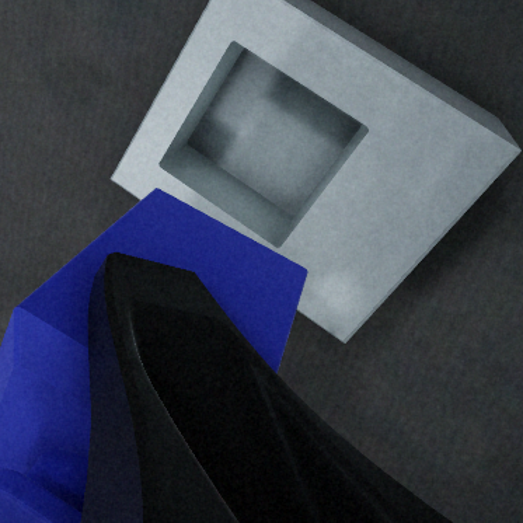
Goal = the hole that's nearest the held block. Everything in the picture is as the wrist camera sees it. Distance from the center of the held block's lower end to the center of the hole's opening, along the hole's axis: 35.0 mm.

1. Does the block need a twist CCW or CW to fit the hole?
It needs a 7° twist CW.
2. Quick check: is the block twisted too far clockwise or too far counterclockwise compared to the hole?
counterclockwise
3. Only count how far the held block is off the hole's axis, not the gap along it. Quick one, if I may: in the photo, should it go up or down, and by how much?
Up, 32.8 mm
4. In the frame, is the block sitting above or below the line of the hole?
Below
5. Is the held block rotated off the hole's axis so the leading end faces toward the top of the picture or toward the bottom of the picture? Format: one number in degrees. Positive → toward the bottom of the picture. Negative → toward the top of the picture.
0
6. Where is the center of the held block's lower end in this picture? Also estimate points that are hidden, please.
(198, 290)
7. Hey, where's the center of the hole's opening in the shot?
(256, 148)
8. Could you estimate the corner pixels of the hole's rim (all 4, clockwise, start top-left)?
(232, 39), (370, 129), (278, 249), (157, 165)
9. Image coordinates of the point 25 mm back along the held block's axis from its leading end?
(168, 336)
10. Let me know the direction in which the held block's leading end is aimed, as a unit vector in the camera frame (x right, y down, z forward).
[0.34, -0.30, 0.89]
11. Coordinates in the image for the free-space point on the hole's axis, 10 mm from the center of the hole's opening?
(249, 157)
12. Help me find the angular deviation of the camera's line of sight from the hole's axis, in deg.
19°
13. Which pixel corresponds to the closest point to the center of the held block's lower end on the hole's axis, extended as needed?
(228, 182)
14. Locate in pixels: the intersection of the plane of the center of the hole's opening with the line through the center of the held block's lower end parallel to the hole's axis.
(229, 242)
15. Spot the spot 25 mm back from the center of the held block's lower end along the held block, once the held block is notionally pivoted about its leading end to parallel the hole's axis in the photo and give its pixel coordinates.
(168, 336)
